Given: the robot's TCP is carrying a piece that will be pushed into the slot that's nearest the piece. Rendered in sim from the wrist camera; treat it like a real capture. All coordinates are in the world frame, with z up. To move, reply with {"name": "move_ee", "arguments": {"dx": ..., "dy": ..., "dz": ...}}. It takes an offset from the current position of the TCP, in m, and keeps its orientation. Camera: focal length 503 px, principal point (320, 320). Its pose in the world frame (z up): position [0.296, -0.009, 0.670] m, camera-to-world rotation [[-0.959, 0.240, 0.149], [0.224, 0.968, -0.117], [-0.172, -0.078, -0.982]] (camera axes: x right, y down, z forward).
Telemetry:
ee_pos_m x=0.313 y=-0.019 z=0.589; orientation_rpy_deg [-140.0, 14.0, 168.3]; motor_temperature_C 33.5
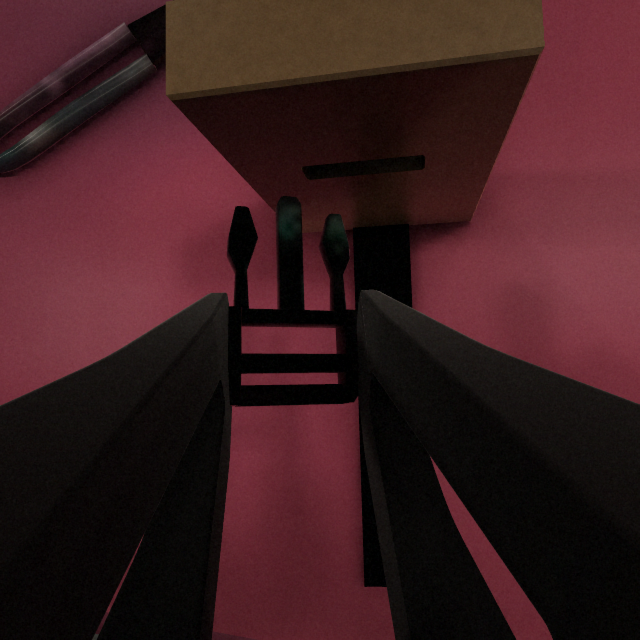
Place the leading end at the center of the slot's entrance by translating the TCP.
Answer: {"name": "move_ee", "arguments": {"dx": -0.014, "dy": -0.009, "dz": -0.018}}
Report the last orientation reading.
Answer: [-140.0, 14.0, 168.3]
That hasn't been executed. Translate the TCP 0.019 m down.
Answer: {"name": "move_ee", "arguments": {"dx": 0.000, "dy": 0.000, "dz": -0.019}}
